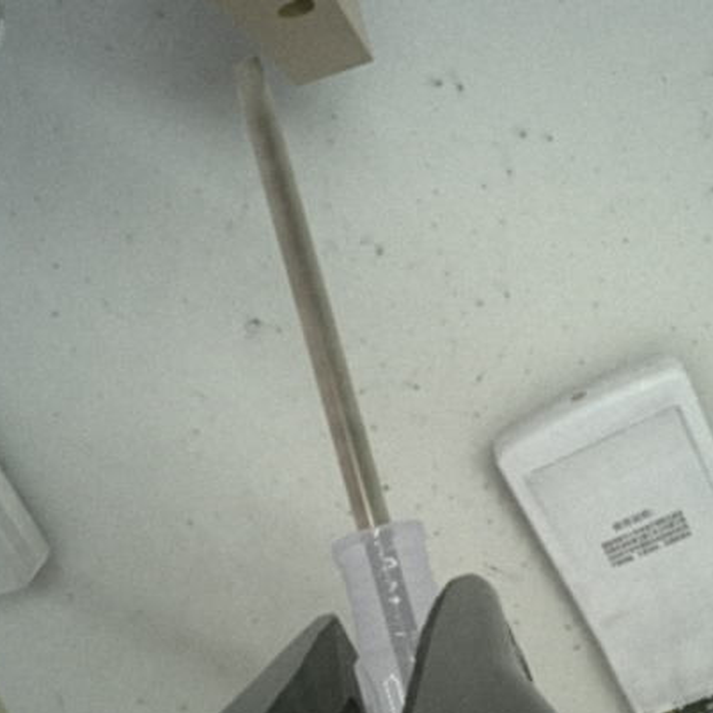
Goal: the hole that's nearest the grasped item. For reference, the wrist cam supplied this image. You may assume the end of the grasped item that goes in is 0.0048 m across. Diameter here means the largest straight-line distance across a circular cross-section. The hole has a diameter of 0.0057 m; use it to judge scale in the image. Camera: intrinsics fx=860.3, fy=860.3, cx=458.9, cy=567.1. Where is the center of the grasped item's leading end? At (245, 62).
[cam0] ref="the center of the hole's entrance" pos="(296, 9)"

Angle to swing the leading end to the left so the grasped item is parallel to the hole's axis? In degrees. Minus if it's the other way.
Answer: 0
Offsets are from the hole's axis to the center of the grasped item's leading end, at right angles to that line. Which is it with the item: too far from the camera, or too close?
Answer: Too close to the camera, 3.0 mm.
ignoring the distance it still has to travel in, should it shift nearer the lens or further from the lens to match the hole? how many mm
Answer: further from the lens, 3.0 mm
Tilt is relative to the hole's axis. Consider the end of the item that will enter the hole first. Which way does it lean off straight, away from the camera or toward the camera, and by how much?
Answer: Away from the camera, 18°
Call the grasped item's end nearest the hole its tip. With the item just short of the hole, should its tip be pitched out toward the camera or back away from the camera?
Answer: Out toward the camera
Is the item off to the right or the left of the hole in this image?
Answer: The left
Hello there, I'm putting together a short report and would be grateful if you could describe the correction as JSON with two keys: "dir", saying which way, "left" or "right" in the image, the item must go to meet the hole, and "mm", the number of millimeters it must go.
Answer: {"dir": "right", "mm": 9.1}
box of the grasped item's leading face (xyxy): [230, 53, 261, 70]
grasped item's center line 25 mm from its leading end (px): (290, 222)
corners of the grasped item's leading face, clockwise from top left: (230, 64), (257, 53), (261, 59), (234, 70)
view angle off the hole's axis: 69 degrees
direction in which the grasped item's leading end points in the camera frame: [-0.27, -0.96, 0.08]
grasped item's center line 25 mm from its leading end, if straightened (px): (297, 240)
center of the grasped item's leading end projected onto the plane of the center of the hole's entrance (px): (232, 16)
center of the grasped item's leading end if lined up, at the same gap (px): (308, 54)
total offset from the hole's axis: 9.6 mm
